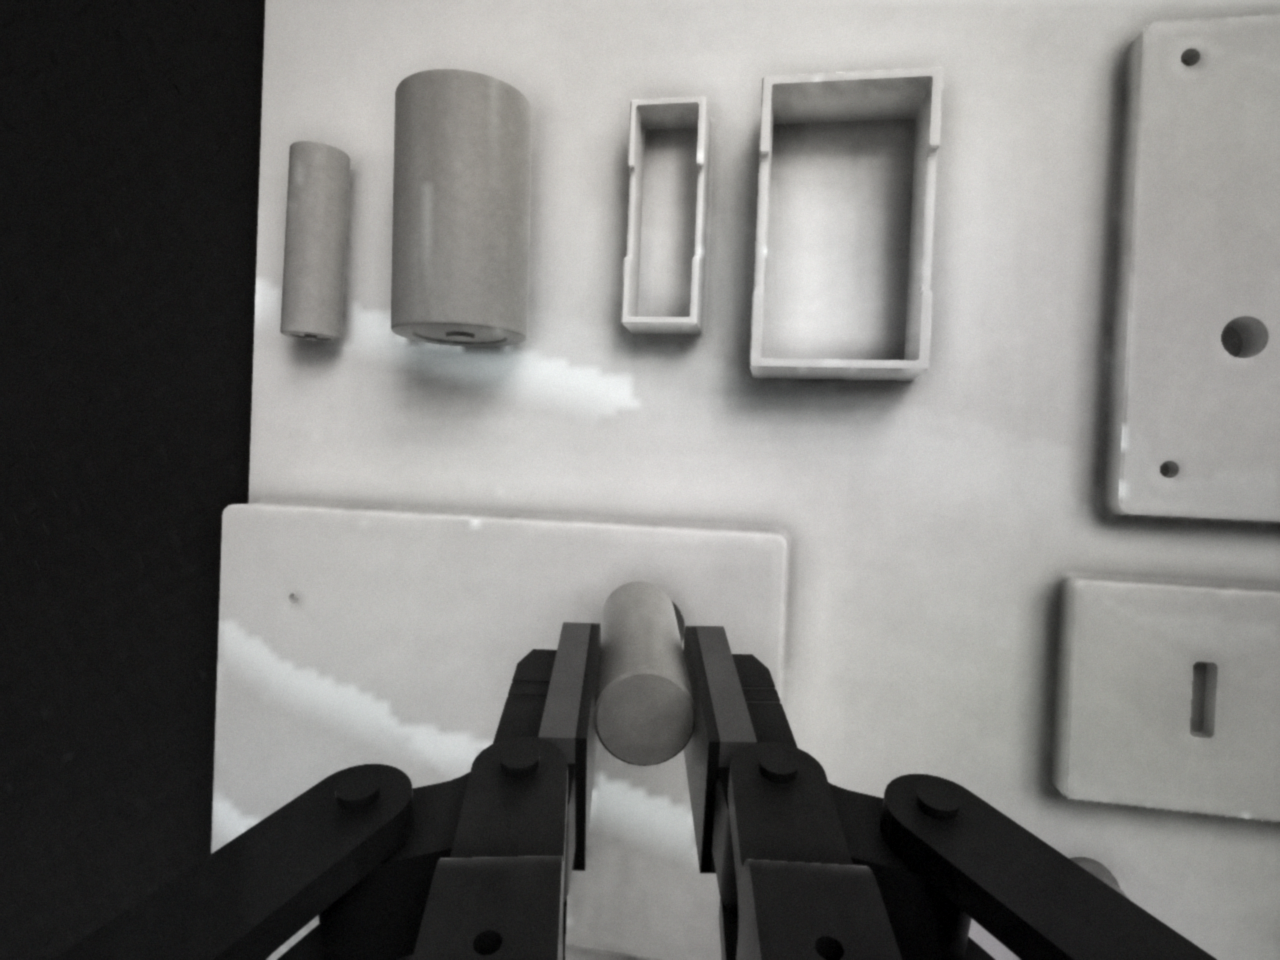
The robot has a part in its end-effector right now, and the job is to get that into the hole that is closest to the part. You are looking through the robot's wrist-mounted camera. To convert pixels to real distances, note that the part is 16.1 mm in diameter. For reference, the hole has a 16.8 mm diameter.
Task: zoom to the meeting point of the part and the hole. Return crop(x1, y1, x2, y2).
crop(510, 480, 740, 710)
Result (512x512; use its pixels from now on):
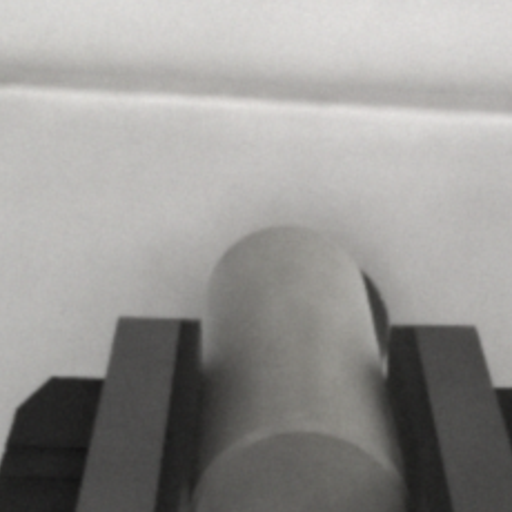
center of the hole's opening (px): [311, 328]
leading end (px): [285, 302]
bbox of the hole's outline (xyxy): [235, 252, 387, 405]
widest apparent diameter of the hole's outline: 156 px
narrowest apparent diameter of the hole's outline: 148 px
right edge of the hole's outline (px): [388, 331]
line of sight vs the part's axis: 19°
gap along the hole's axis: 15.7 mm
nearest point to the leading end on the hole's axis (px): [284, 360]
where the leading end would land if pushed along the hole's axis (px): [312, 275]
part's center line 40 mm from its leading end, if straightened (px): [188, 400]

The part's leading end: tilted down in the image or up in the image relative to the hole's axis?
up

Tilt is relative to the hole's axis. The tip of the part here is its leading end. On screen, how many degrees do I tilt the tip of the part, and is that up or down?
8°, down

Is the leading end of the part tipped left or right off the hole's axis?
left

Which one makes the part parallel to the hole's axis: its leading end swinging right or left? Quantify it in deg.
right, 12°

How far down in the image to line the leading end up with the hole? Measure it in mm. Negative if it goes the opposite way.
5.8
